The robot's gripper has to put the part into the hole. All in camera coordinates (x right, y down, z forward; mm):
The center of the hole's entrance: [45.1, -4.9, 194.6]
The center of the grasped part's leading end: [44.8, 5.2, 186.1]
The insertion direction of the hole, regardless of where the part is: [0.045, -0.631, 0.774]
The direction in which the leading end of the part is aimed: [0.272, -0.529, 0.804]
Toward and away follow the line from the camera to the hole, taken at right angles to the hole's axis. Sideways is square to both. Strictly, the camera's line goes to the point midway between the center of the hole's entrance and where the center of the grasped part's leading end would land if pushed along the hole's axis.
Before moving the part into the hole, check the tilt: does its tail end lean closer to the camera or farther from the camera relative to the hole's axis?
closer
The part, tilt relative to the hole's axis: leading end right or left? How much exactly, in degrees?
right, 11 deg
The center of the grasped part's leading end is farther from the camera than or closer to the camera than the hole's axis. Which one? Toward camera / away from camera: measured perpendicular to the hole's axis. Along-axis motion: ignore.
farther
